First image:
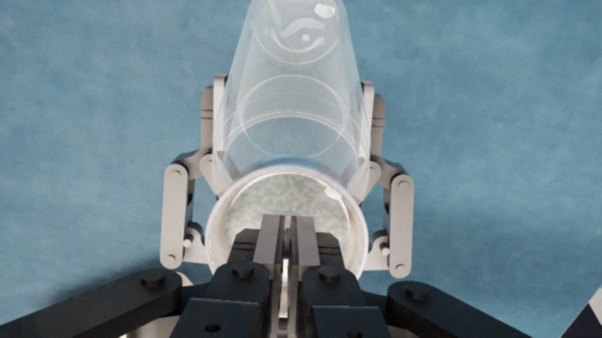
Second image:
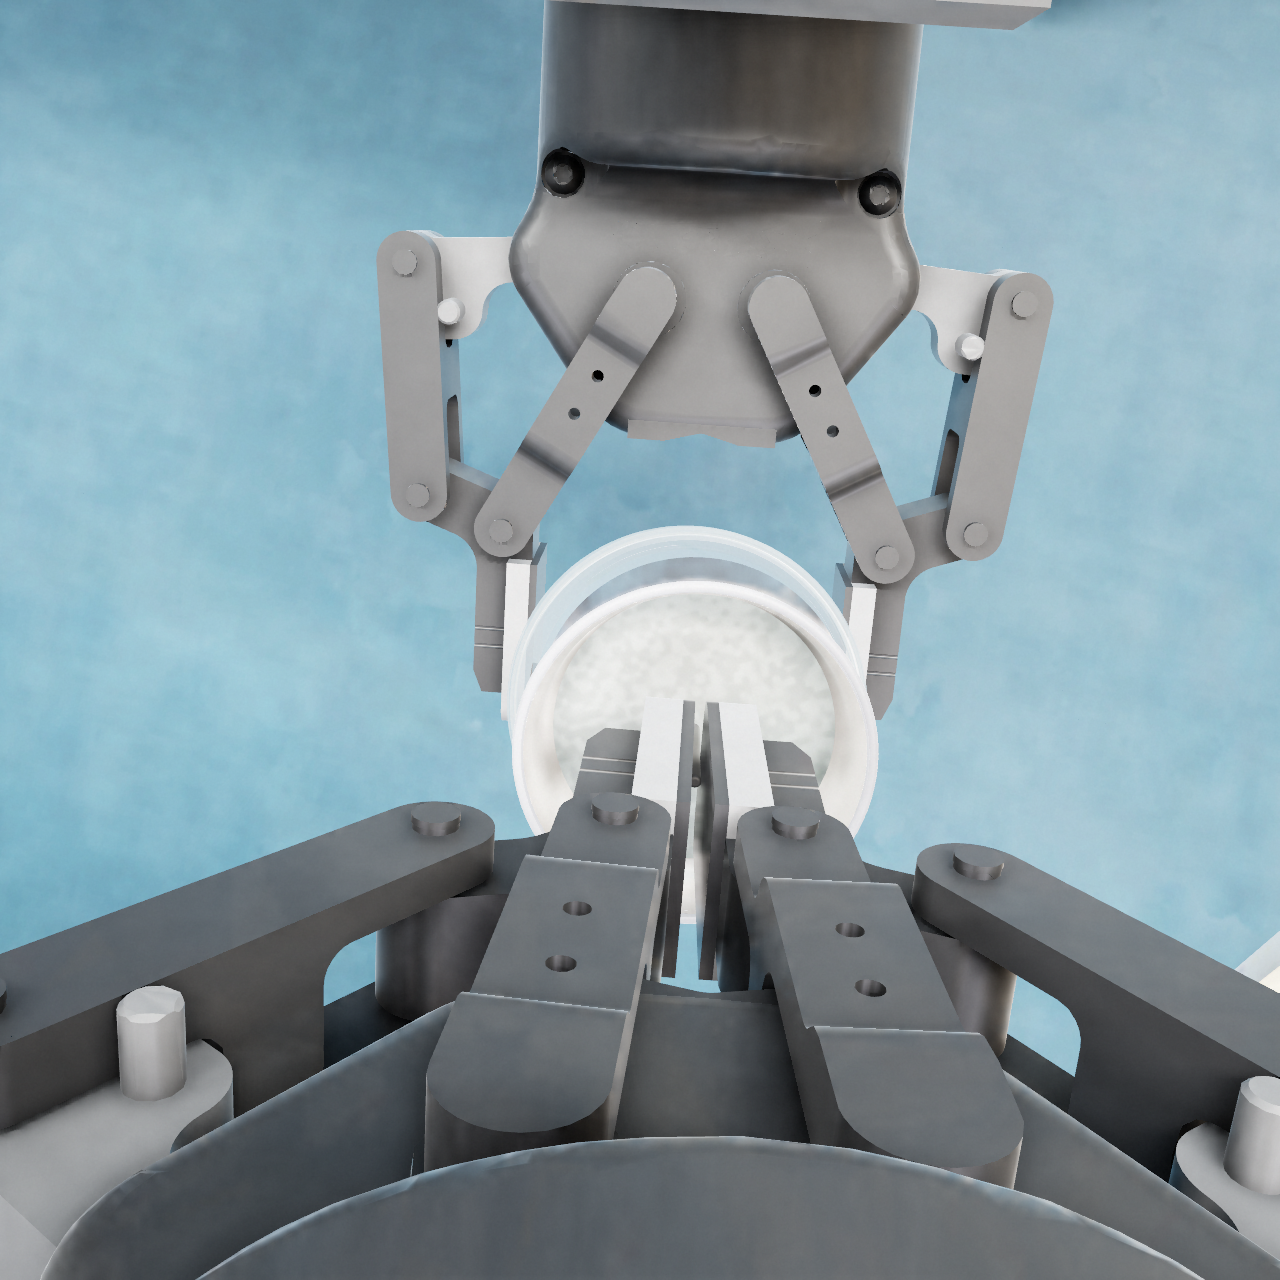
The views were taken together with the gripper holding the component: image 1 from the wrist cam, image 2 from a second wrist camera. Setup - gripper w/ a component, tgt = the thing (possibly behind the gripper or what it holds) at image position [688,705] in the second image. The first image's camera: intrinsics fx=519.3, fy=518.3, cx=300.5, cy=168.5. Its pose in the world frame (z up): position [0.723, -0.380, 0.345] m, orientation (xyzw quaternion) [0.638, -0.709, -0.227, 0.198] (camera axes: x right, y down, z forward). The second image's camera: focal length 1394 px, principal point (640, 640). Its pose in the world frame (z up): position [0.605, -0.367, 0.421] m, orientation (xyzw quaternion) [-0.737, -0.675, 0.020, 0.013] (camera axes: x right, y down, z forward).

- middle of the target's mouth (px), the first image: (290, 178)
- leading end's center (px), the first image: (288, 219)
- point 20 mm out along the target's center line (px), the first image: (289, 210)
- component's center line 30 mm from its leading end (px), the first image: (286, 257)
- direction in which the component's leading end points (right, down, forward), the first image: [0.00, -0.27, 0.96]
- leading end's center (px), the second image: (693, 707)
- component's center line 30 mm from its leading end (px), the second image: (695, 782)
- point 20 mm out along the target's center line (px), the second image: (691, 705)
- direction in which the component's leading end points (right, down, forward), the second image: [0.03, -0.29, 0.96]
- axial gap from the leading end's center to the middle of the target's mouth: 25 mm
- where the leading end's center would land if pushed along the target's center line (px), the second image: (689, 707)
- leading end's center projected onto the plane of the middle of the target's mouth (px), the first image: (290, 177)
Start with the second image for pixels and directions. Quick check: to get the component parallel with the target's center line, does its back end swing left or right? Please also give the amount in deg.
right, 1 degree
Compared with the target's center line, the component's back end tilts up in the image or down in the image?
down
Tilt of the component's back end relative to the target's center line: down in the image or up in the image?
down
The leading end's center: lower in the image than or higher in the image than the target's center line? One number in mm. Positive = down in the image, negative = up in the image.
0
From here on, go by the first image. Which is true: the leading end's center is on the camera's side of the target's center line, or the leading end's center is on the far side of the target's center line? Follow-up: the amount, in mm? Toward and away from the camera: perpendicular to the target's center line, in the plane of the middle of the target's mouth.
0 mm
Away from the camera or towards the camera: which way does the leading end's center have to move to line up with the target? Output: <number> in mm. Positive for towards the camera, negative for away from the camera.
0
